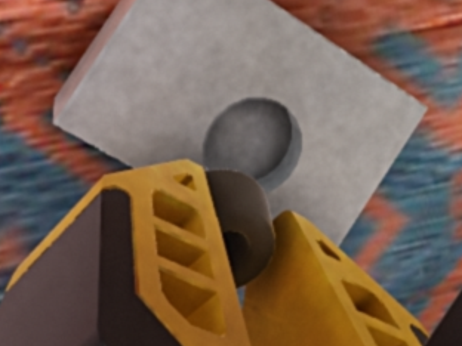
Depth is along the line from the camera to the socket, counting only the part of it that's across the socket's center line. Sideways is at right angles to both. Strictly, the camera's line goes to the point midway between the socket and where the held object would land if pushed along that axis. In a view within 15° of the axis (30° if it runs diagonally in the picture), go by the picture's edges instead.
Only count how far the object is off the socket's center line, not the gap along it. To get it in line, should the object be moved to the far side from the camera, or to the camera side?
To the camera side, 3 mm.
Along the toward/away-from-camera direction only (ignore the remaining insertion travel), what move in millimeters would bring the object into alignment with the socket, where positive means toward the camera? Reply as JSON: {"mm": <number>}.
{"mm": 3}
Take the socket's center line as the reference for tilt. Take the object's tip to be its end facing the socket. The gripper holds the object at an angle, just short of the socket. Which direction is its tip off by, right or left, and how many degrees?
Right, 9 degrees
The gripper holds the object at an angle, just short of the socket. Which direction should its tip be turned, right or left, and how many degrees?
Left, 9 degrees
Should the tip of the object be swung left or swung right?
It should be swung left.
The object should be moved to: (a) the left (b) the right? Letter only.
b
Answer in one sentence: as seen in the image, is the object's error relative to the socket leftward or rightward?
Its error is leftward.
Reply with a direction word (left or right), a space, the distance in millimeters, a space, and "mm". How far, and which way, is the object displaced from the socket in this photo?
left 16 mm
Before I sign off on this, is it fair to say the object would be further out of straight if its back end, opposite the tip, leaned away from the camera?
Yes
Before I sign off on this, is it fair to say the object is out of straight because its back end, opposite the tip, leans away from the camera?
Yes
